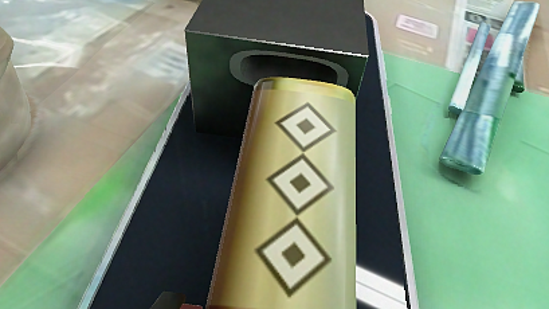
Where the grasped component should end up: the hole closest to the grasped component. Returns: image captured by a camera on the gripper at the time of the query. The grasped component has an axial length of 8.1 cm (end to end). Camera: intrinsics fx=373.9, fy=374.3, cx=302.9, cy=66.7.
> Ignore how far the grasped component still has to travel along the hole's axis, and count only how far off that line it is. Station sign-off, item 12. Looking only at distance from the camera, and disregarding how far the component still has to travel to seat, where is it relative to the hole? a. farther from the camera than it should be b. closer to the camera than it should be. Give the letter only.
b
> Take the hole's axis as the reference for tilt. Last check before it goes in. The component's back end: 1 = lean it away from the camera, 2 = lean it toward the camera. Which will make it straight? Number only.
2
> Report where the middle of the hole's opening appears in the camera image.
[288, 73]
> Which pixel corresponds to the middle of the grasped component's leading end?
[305, 89]
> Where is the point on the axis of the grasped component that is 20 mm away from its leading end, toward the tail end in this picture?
[296, 165]
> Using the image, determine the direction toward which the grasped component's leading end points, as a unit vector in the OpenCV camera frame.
[0.09, -0.75, 0.65]
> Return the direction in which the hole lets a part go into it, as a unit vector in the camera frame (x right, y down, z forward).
[0.08, -0.62, 0.78]
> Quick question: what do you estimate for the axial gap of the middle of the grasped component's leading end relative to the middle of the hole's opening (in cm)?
1.21
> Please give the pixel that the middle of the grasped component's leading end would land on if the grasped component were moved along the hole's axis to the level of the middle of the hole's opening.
[308, 58]
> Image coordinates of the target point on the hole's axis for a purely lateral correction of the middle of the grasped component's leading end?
[283, 104]
